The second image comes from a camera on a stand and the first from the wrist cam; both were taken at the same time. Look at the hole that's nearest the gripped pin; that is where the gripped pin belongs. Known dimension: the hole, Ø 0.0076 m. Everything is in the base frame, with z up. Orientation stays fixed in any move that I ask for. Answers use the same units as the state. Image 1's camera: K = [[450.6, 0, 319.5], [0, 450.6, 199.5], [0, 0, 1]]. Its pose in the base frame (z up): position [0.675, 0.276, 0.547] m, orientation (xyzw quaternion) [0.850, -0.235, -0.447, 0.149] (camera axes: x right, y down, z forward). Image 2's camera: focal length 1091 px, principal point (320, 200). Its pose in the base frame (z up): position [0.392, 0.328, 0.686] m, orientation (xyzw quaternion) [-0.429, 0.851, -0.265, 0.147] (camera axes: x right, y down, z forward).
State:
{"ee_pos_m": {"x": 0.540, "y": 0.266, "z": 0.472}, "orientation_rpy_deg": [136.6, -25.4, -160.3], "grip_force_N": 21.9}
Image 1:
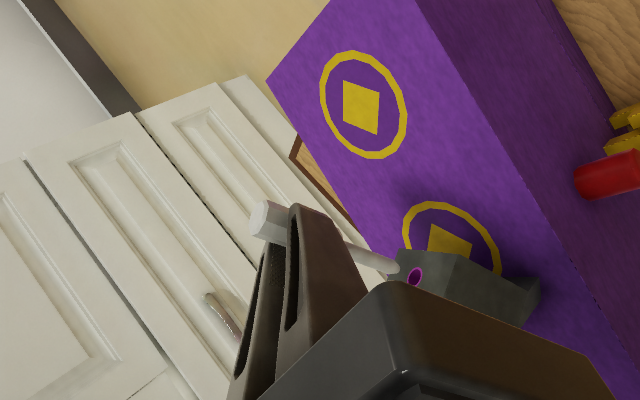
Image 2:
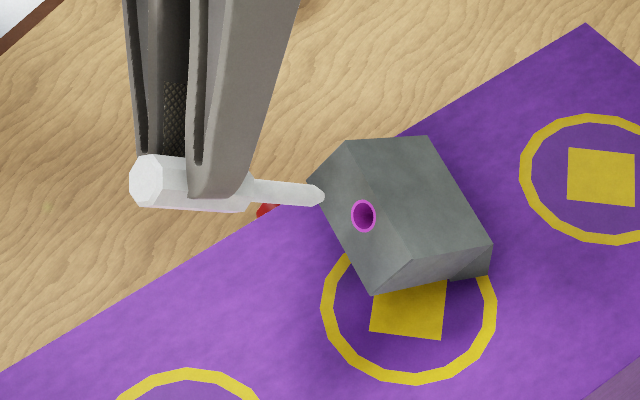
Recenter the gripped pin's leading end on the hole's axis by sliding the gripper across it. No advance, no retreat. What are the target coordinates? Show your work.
Now at {"x": 0.540, "y": 0.266, "z": 0.472}
Move by {"x": -0.007, "y": 0.002, "z": -0.002}
x: 0.540 - 0.007 = 0.533
y: 0.266 + 0.002 = 0.268
z: 0.472 - 0.002 = 0.470
=> {"x": 0.533, "y": 0.268, "z": 0.470}
